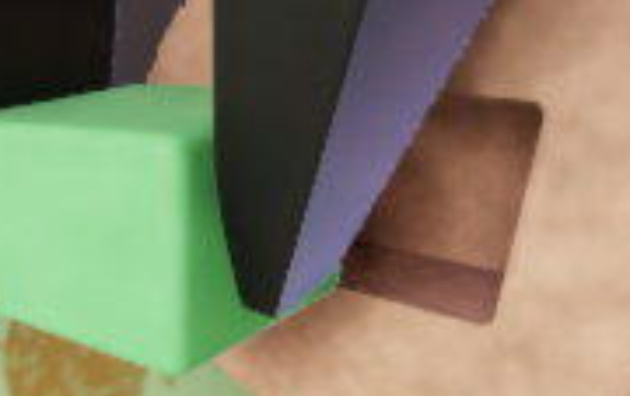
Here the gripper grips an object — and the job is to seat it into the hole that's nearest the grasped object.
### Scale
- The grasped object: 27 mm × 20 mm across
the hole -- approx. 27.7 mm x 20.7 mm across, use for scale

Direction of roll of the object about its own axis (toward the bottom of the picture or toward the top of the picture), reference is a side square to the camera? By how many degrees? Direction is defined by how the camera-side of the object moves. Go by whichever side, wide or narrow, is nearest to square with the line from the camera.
22.1° down

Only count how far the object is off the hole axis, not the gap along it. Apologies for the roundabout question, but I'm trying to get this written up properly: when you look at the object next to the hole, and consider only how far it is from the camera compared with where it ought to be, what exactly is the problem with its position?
It's too far from the camera

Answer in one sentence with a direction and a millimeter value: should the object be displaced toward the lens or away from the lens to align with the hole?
It should be displaced 11.9 mm toward the lens.

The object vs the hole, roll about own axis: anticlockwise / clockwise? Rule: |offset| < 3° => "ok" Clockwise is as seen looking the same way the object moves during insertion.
Anticlockwise

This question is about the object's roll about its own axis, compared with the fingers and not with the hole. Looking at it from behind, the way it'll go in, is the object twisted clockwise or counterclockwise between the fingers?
counterclockwise

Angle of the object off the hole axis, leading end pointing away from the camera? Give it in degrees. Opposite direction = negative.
-3.4

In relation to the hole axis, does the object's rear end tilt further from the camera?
Yes

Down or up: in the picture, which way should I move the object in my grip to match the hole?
down

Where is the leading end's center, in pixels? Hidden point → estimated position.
(233, 179)

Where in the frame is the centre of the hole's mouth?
(362, 193)

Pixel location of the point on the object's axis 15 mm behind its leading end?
(143, 209)

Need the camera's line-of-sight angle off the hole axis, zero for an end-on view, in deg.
25.5

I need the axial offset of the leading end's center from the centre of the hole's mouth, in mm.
1.7

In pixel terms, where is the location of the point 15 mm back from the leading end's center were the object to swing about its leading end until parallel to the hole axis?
(150, 208)

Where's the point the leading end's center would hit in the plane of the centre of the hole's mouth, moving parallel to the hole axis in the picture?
(241, 176)

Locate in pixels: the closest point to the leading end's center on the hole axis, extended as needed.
(355, 197)
